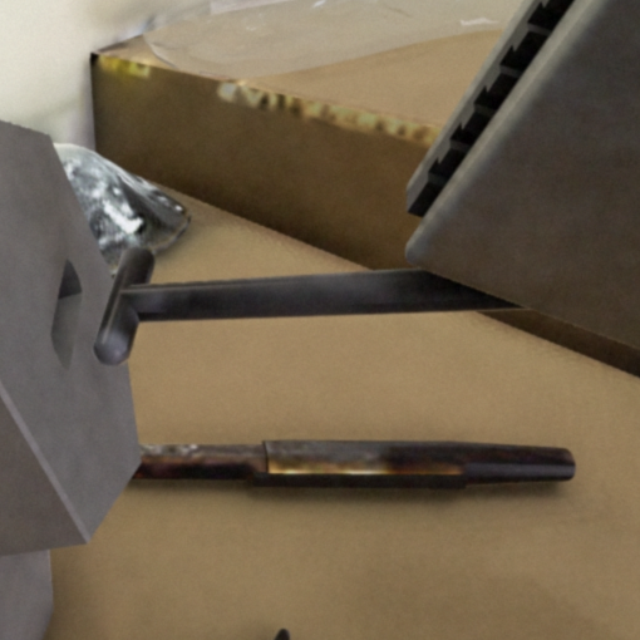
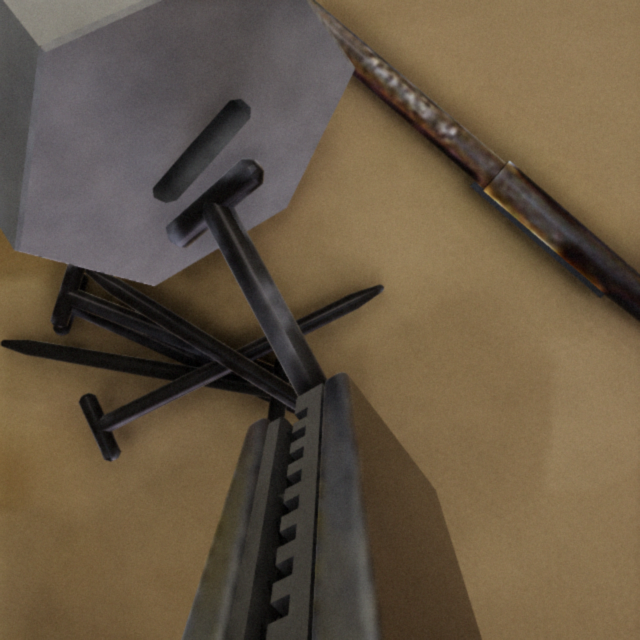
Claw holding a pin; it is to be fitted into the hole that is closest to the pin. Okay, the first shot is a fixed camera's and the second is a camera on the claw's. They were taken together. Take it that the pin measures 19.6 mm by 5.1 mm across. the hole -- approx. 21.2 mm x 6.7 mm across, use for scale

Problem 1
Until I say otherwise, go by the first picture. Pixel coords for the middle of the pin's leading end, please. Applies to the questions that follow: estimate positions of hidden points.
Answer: (108, 305)

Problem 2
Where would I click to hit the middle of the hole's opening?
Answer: (67, 311)

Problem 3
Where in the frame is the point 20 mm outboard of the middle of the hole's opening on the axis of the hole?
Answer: (207, 273)

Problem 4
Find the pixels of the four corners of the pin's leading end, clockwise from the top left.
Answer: (119, 243), (128, 265), (96, 372), (85, 350)

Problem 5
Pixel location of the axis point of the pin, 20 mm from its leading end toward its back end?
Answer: (262, 298)

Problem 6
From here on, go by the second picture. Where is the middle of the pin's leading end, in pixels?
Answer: (207, 192)

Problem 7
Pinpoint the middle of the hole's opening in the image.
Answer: (201, 152)

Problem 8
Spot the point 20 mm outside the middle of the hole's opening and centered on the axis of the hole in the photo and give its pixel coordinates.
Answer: (272, 236)

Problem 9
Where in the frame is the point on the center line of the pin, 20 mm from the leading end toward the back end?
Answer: (265, 300)

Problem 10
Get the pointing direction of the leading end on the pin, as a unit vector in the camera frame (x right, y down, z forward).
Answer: [-0.48, -0.86, 0.19]

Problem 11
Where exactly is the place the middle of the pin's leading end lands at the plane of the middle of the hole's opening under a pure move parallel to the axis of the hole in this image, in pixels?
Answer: (184, 164)

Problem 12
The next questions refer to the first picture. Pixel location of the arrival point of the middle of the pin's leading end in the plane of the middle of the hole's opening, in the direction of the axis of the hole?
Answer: (61, 317)

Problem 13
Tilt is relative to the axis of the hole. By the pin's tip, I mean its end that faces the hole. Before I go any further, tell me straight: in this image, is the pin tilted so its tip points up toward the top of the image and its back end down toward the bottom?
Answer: Yes

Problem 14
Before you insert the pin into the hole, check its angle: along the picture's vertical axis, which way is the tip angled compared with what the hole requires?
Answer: Up

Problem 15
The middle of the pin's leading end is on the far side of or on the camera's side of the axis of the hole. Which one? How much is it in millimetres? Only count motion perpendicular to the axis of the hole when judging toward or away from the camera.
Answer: 3.4 mm to the camera's side

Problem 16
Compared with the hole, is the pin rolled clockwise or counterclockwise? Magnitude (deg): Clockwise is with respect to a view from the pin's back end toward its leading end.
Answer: 9° counterclockwise

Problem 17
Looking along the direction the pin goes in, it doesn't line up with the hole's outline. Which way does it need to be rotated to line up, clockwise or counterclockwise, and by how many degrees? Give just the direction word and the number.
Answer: clockwise 9

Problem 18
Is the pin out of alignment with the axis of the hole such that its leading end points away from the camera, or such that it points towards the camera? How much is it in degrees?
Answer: 7° away

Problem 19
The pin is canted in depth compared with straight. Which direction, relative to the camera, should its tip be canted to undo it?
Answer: Toward the camera

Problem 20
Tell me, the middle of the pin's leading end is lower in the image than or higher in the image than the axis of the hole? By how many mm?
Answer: 0.6 mm lower

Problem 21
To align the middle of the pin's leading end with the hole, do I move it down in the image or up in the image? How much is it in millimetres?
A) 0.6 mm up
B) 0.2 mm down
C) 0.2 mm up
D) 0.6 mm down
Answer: A

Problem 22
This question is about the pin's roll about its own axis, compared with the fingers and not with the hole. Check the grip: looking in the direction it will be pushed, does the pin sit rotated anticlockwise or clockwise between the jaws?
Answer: It sits rotated anticlockwise between the jaws.
